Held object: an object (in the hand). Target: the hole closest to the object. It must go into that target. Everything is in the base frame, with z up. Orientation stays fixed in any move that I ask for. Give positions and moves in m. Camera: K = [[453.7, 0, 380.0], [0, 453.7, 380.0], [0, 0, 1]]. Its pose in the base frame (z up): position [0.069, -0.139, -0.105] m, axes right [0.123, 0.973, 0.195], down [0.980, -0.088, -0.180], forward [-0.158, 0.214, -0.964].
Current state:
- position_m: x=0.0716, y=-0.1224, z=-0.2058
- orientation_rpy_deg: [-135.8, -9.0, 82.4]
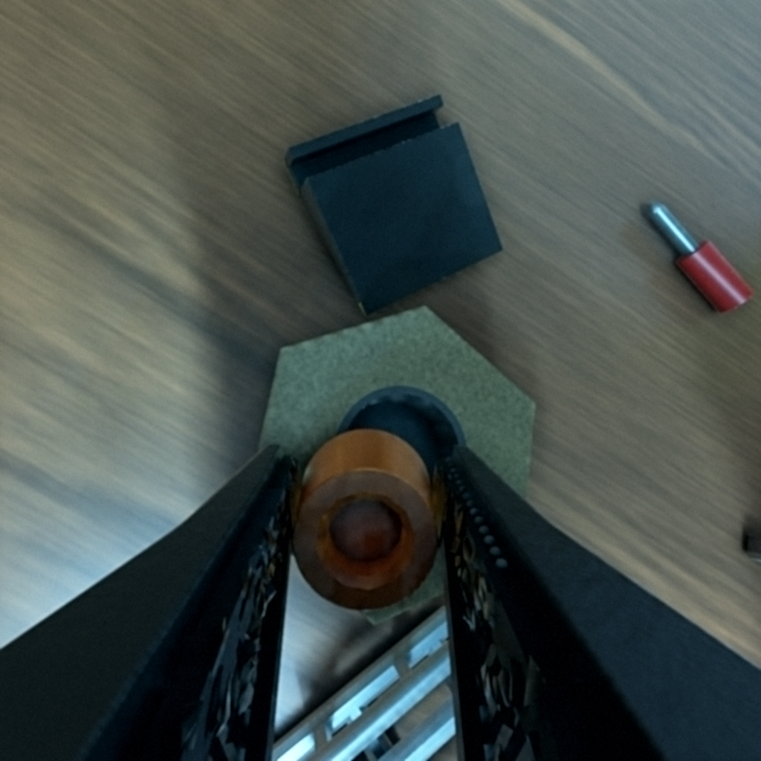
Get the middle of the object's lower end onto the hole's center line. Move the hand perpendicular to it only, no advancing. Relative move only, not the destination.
x=-0.0079, y=0.0115, z=0.0000
